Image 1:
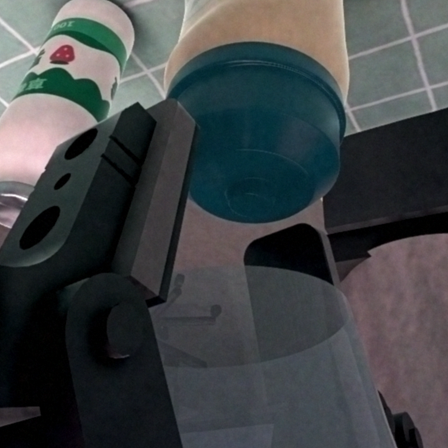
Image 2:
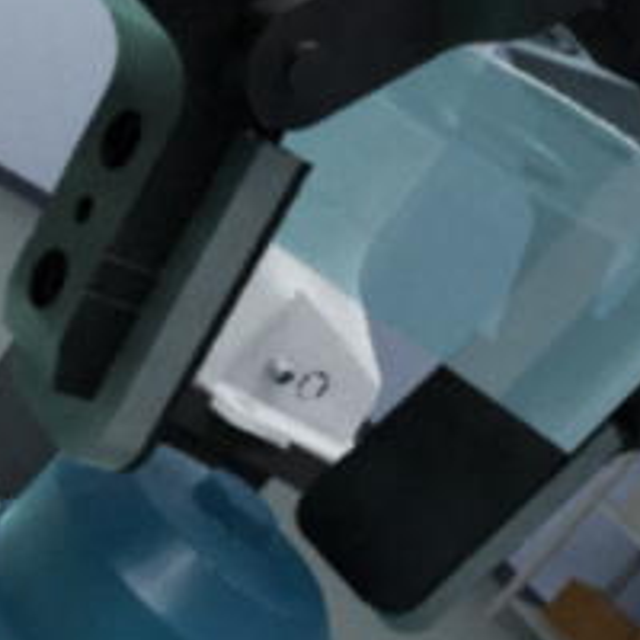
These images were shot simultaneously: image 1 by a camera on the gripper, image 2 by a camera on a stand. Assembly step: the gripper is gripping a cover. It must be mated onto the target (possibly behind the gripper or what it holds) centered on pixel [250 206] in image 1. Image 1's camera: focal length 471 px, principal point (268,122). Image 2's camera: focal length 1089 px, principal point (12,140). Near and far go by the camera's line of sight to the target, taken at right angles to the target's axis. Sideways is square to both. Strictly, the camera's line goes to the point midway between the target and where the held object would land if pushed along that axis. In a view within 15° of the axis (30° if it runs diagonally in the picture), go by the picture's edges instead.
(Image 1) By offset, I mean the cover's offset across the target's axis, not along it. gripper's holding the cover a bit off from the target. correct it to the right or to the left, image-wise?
to the right

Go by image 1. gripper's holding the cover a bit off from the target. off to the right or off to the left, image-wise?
to the left

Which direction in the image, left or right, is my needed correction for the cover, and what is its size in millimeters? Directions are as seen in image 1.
Right, 4.4 mm

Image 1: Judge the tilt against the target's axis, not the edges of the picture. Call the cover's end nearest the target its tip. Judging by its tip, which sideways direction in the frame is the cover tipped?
Left

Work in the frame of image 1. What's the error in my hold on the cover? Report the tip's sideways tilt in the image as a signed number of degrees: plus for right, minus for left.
-5°

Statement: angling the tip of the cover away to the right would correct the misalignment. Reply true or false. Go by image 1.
true

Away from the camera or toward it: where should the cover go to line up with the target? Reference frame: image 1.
Away from it
